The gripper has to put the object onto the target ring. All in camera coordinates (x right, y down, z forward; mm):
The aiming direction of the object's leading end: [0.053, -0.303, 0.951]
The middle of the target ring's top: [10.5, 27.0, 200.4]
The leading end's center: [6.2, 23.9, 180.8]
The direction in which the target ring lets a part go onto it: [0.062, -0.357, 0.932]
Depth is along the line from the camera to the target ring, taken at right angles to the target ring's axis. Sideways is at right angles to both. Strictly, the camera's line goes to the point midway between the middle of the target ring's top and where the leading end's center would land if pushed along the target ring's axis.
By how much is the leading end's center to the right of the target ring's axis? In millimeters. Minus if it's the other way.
-3.5

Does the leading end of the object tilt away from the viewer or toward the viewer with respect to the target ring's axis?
Away

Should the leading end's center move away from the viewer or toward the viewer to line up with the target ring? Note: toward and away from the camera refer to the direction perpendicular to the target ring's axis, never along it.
Away

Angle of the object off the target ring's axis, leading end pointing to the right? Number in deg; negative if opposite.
0
